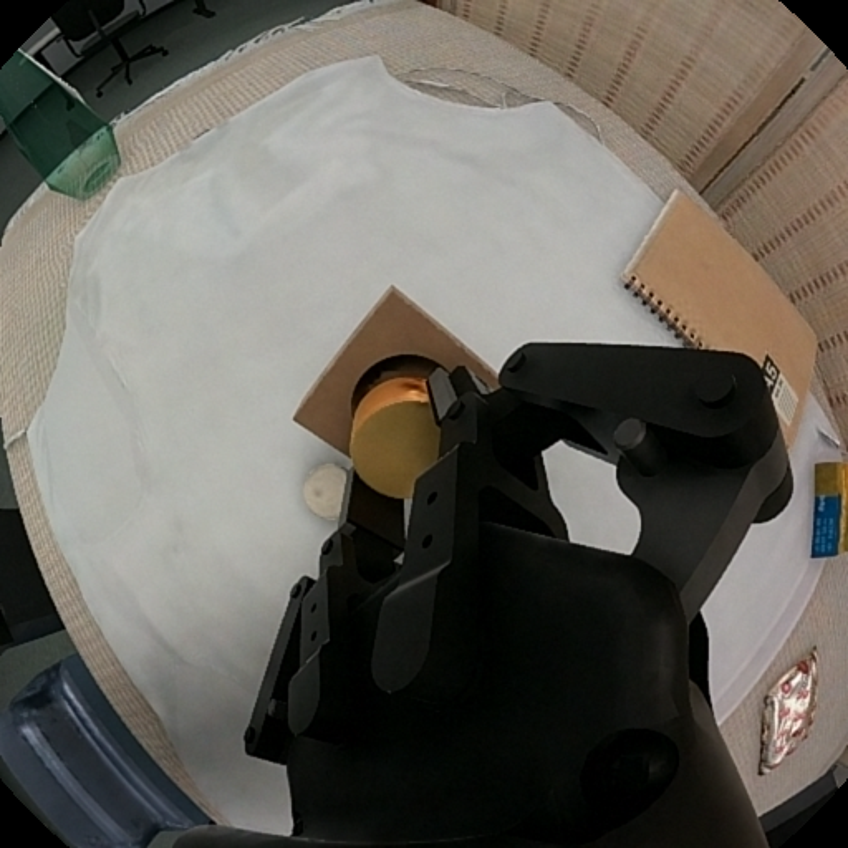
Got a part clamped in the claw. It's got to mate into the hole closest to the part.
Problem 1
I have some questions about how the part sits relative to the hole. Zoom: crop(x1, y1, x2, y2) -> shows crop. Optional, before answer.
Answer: crop(320, 300, 550, 530)
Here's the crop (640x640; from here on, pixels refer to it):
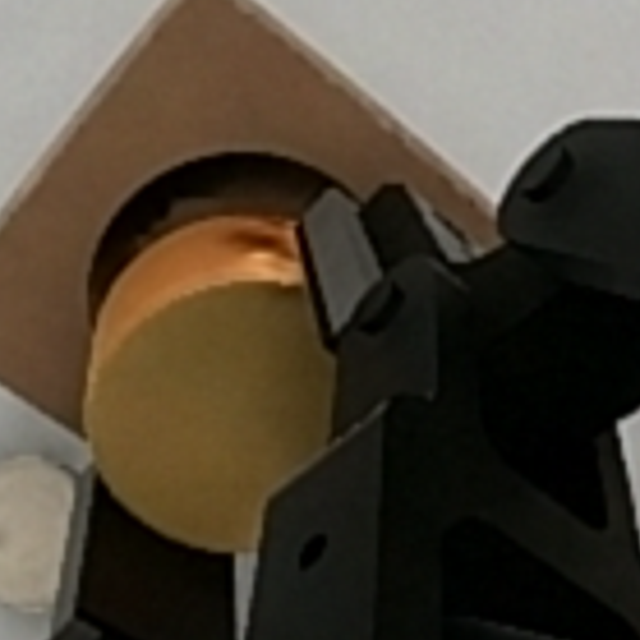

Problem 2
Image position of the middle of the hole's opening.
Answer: (241, 300)

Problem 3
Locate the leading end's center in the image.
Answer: (244, 356)

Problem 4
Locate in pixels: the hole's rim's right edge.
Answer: (394, 283)

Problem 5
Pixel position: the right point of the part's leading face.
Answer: (393, 339)

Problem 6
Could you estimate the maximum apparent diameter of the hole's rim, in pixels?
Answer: 307 px

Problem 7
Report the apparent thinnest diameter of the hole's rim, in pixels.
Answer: 280 px

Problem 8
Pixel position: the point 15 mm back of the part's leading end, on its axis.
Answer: (249, 412)

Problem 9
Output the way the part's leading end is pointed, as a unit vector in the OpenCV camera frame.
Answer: [-0.09, -0.44, 0.89]

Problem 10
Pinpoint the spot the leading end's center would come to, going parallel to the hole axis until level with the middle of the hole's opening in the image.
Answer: (243, 349)

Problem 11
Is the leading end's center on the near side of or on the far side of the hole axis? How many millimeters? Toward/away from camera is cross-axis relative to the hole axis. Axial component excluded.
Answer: far side, 7.3 mm

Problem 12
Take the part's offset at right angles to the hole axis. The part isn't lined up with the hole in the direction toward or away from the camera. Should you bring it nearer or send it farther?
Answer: Nearer
